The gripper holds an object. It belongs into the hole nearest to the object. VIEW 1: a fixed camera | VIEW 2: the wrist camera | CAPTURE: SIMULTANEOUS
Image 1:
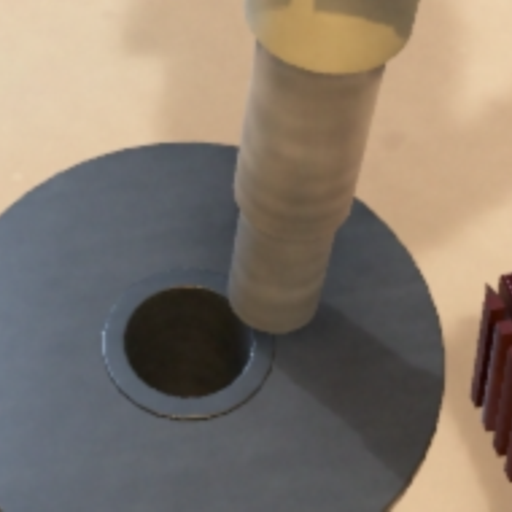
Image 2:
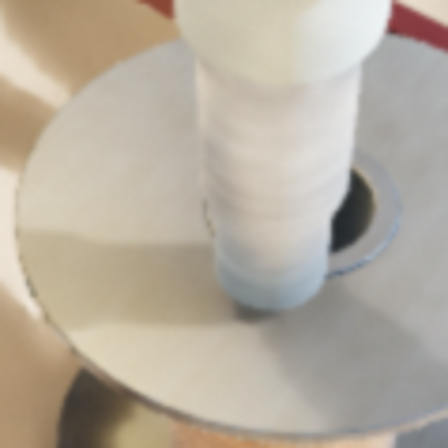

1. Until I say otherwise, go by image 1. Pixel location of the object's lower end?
(272, 299)

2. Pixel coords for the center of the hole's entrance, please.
(188, 340)

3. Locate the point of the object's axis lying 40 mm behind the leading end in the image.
(320, 49)

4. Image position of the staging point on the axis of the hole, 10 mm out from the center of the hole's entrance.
(188, 291)

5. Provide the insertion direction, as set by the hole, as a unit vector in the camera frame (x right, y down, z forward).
[0.04, 0.61, 0.79]

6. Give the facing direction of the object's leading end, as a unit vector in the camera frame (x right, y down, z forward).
[-0.03, 0.65, 0.76]

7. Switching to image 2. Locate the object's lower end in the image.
(270, 271)

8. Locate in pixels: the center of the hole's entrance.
(302, 203)

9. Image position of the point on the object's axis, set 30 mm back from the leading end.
(277, 113)

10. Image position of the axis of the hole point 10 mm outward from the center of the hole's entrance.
(307, 149)

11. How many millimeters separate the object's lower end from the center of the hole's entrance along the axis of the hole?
1.5 mm

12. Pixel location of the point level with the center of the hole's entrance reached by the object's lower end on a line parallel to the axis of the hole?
(270, 278)

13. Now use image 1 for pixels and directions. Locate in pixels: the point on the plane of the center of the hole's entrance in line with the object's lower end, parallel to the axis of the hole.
(271, 306)

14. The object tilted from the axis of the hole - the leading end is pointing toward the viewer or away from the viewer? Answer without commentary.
Toward

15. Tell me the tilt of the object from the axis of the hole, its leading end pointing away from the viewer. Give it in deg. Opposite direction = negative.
-3

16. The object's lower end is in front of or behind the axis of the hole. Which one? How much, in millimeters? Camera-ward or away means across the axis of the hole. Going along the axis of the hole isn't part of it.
Behind, 4.9 mm

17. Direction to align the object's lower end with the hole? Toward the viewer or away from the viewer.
Toward

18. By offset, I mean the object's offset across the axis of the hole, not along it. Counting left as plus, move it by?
8.9 mm

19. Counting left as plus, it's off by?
-8.9 mm
